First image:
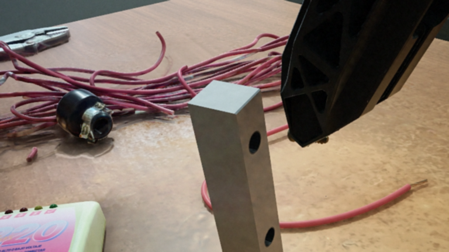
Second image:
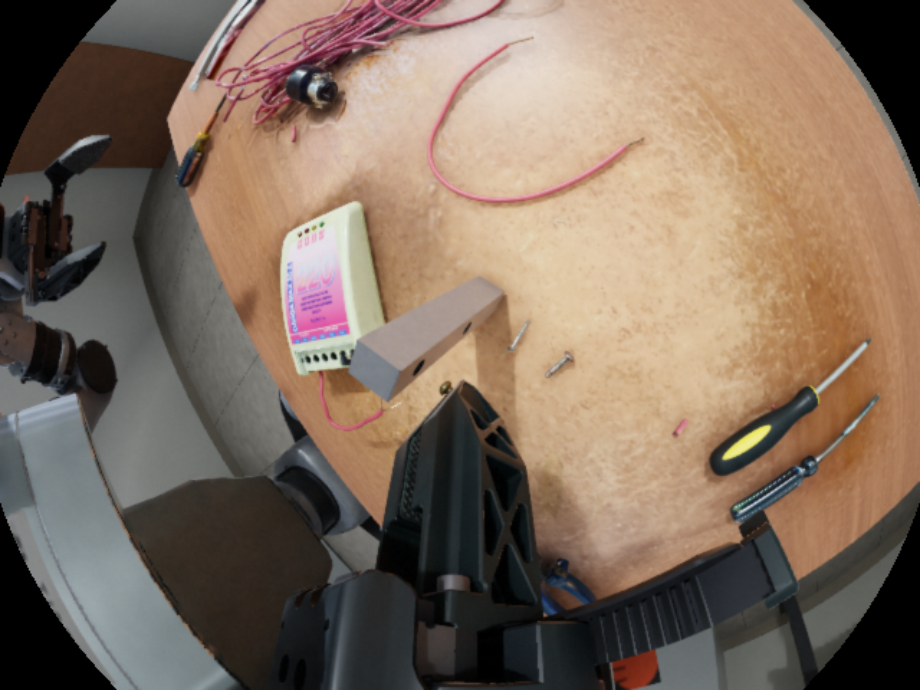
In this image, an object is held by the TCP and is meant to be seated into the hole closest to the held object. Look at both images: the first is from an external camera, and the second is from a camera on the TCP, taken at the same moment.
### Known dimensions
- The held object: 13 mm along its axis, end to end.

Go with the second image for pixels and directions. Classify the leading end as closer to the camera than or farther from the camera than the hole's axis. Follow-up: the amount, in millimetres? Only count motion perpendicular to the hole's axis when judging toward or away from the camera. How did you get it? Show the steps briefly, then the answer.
The second image: leading end at (441, 385), hole at (418, 367)
The first image: leading end at (289, 132), hole at (254, 142)
Let g be the gap along the axis, d the offset away from the second image's camera, and s the offset downward in the second image
s ≈ 0.4 mm
In the second image it looks 10.1 mm out along the axis: 0.97 g + 0.23 d = 10.1
In the first image it looks -5.9 mm across the axis (down is positive): 1.0 d + 0.05 s = -5.9
Solving: g = 11.8 mm, d = -5.9 mm
So: closer, 5.9 mm
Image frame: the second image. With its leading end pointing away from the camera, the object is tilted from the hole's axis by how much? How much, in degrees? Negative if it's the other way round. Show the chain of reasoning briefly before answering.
If it were straight, the object would be seen about 82° from end-on
It's seen about 80° from end-on
Its back end leans 82 - 80 = 2° closer to the camera, so its leading end points farther from the camera
So: 2
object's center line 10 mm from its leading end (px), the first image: (317, 137)
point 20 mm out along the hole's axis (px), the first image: (309, 156)
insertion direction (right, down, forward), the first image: [-0.83, -0.20, 0.52]
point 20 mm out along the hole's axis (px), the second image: (462, 398)
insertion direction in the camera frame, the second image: [-0.82, -0.54, 0.17]
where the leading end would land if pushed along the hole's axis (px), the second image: (415, 366)
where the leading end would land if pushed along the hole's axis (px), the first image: (258, 125)
